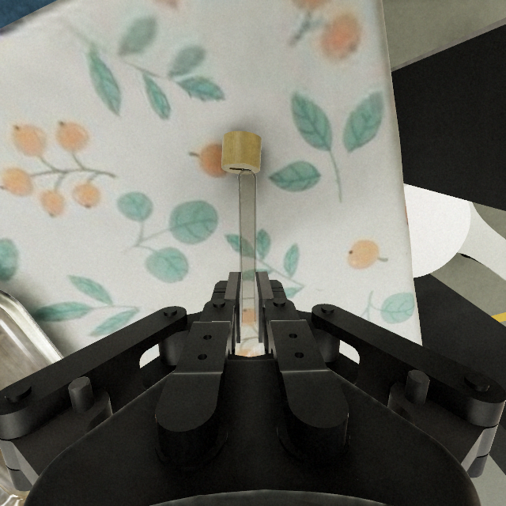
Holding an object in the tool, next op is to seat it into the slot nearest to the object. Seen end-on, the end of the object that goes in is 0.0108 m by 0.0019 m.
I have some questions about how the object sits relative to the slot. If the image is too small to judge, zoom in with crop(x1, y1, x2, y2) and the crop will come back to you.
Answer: crop(190, 150, 290, 250)
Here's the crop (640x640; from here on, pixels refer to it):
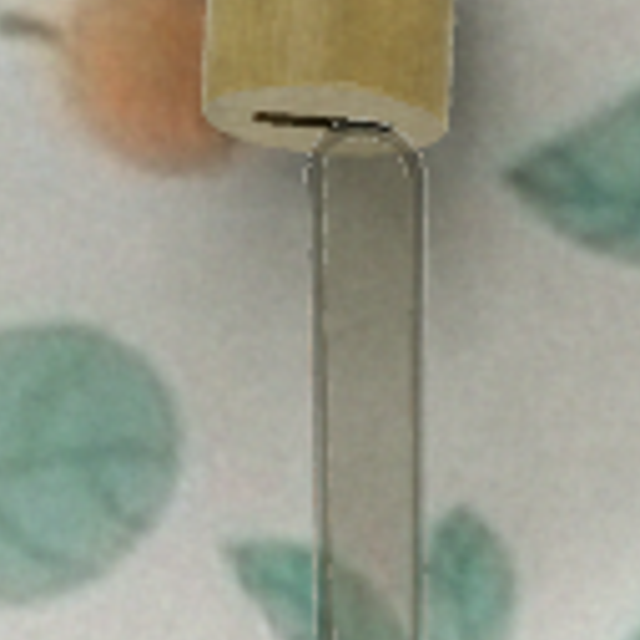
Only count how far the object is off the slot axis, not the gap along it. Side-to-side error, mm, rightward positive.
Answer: 3.7 mm
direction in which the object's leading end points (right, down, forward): [-0.01, -1.00, 0.00]
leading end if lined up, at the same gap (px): (324, 130)
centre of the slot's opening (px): (324, 123)
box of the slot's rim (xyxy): [252, 112, 396, 133]
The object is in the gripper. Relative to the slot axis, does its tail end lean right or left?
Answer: right
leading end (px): (365, 120)
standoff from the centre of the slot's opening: 0.7 mm
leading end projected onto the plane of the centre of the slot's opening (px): (366, 113)
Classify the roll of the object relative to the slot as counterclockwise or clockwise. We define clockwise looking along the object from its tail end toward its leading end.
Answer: clockwise
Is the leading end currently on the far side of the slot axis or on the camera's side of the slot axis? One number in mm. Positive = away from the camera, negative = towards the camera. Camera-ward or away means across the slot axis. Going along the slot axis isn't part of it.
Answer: -4.3
